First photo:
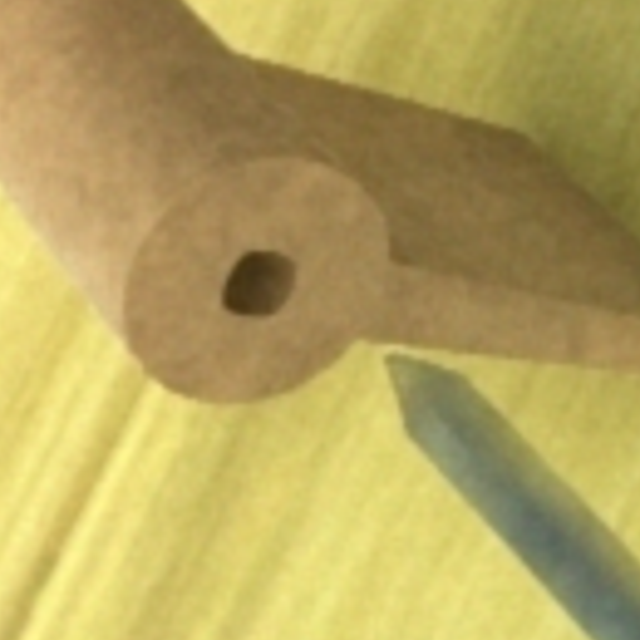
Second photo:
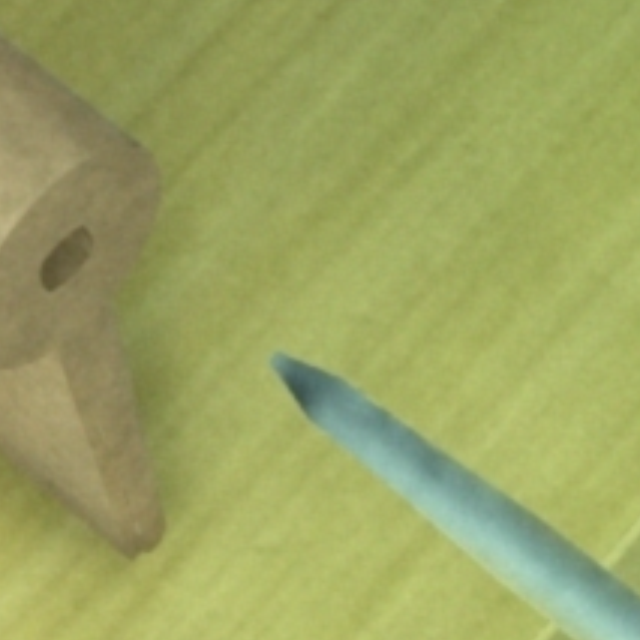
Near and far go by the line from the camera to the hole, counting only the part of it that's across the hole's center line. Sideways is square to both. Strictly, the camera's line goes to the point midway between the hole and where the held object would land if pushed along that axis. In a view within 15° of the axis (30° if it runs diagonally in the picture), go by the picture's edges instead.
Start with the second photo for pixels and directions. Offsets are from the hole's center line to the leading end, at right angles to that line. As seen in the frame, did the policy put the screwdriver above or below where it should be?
Above
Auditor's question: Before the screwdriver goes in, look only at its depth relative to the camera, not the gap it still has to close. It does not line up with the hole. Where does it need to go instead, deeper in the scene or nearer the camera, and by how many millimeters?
Nearer the camera, 1.2 mm
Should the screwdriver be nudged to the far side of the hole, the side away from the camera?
No
